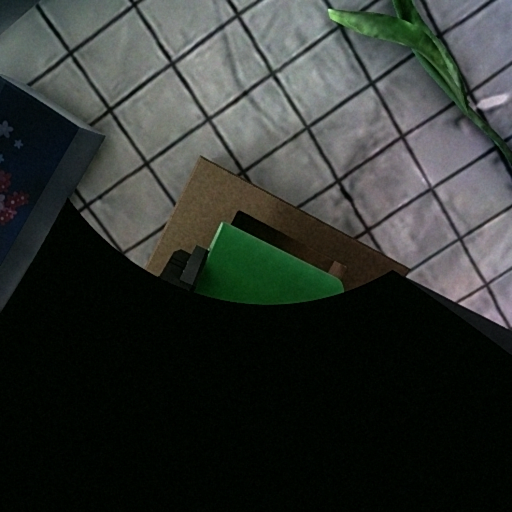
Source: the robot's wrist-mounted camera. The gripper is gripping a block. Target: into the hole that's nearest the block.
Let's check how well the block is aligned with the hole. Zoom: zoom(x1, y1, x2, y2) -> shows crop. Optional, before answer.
zoom(80, 130, 390, 440)
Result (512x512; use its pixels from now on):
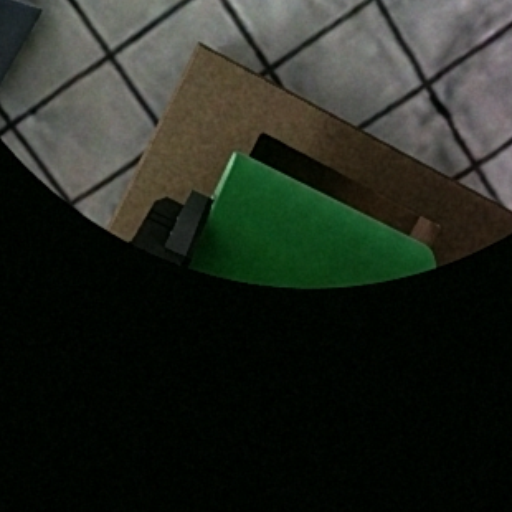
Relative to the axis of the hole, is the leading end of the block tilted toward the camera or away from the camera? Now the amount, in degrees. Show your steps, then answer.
Leading end at (280, 283)
10 mm back along its center line: (283, 291)
If it were straight, that would be at (280, 293)
The difference has a component of 2.1 px toward the camera
At about 3.21 px/mm, that's 2.1 / 3.21 = 0.7 mm
Its rear end leans asin(0.7 / 10) = 4° that way, so its leading end points away from the camera
Answer: 4° away
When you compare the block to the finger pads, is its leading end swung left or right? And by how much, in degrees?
0°
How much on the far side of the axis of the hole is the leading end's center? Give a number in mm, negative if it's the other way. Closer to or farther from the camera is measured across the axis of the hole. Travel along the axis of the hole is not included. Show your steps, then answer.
Leading end at (280, 283), hole at (304, 268)
Gap along the axis ≈ 12.8 mm
Pushed straight in, it lands at (280, 272)
Its miss has a component of 3.0 px away from the camera
Scale that way ≈ 2.9 px/mm
Offset = 3.0 / 2.9 = 1.0 mm
Answer: 1.0
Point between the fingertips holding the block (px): (298, 275)
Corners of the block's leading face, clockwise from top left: (234, 149), (411, 237), (323, 409), (145, 331)
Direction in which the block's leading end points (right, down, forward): [-0.12, -0.11, 0.99]
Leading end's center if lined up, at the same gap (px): (305, 279)
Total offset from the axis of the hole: 8.0 mm
